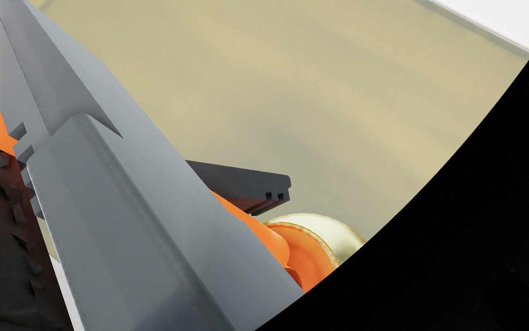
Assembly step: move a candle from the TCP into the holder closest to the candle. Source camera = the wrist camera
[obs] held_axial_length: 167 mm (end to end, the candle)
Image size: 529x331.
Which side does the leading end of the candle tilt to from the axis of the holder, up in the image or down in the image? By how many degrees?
Can't tell exactly from this view: probably between 12° up and 23° down. I'd look again from closer, or from another side.

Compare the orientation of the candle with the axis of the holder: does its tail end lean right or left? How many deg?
Can't tell exactly from this view: somewhere between 23° left and 12° right. I'd look again from closer, or from another side.

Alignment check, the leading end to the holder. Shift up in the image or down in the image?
Down

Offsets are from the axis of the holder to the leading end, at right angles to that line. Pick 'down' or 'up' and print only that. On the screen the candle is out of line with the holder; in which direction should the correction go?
down
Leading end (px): [271, 255]
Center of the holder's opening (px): [277, 285]
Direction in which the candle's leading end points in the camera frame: [0.43, 0.38, 0.82]
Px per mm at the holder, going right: 3.7
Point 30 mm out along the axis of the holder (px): [256, 277]
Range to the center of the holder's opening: 14.3 cm
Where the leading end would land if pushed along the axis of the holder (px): [272, 256]
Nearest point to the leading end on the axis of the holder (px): [276, 285]
